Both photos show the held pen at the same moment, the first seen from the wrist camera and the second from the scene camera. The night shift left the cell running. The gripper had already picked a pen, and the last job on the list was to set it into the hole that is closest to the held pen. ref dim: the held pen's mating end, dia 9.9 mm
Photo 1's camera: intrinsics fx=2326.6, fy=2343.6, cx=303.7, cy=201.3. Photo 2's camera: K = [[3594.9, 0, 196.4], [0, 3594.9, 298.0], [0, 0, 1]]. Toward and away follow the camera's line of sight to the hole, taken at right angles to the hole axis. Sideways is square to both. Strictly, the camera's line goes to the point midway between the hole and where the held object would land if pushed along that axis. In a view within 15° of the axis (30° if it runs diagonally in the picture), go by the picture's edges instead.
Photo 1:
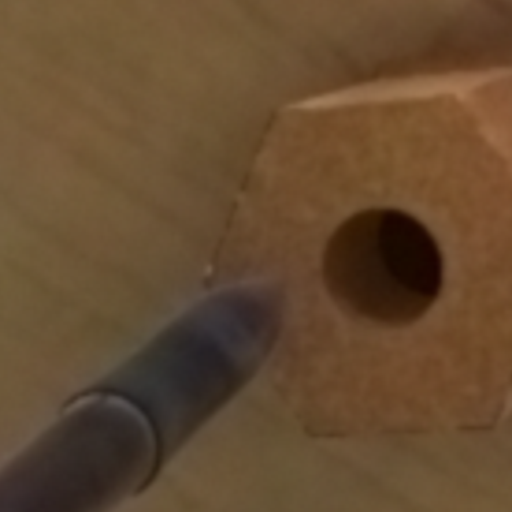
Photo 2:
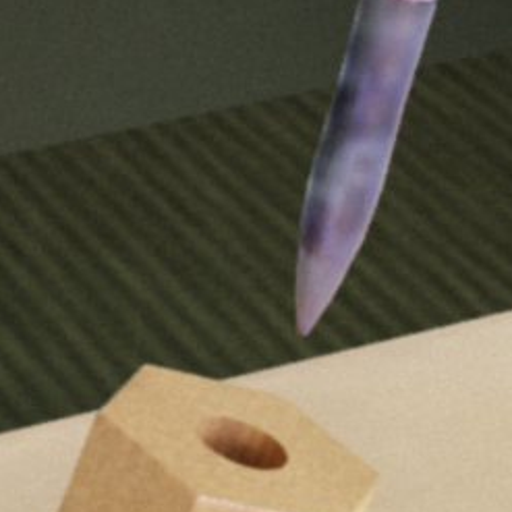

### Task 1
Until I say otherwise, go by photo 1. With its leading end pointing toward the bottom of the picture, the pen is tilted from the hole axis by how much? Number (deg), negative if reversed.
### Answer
-5
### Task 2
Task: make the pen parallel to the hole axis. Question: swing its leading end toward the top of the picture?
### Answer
no
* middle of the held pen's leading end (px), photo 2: (302, 333)
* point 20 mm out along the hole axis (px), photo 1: (328, 300)
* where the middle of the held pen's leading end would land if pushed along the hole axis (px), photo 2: (261, 431)
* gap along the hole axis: 15.8 mm
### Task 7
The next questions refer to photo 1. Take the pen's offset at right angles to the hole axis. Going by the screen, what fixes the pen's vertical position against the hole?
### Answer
Bring it lower
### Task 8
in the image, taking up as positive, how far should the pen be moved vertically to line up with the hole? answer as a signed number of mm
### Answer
-3.6 mm
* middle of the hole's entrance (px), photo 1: (381, 269)
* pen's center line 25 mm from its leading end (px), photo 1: (203, 356)
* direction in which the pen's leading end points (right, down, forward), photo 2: [-0.25, 0.90, 0.37]
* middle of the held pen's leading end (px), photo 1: (280, 286)
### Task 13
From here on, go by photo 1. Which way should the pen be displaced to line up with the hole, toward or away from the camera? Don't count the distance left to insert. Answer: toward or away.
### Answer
toward
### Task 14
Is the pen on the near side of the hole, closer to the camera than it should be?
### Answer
No
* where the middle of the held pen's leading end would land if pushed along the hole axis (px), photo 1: (324, 262)
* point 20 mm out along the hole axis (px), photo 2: (293, 316)
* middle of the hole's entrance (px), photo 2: (241, 442)
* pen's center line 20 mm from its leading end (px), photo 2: (340, 199)
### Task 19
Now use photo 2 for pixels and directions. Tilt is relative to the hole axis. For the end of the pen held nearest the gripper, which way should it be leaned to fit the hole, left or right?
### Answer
right
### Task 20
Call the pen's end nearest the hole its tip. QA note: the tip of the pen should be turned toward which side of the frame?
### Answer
Left
